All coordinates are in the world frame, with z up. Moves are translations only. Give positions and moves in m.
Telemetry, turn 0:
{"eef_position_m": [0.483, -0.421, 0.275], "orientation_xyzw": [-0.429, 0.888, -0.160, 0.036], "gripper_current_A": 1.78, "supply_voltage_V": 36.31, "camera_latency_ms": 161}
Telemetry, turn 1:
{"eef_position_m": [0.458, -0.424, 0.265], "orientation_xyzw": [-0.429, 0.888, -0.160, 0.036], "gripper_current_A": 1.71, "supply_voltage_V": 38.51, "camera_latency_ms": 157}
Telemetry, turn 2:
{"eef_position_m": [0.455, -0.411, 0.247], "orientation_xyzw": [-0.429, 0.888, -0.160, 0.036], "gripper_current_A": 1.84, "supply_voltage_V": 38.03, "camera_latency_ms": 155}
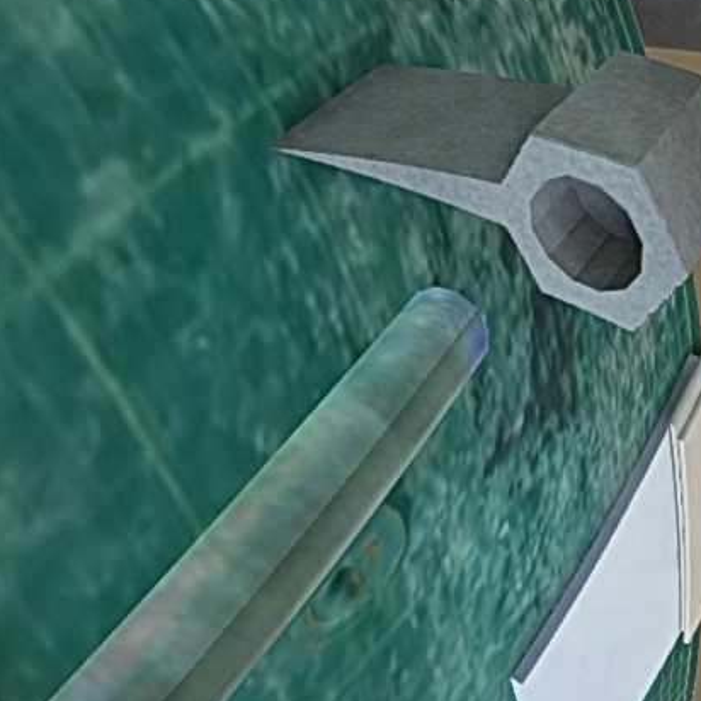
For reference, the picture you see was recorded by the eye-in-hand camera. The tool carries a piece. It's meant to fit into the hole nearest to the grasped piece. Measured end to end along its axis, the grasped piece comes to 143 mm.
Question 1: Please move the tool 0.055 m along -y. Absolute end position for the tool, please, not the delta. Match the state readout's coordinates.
[0.455, -0.466, 0.247]
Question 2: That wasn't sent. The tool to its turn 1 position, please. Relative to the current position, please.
[0.003, -0.013, 0.018]
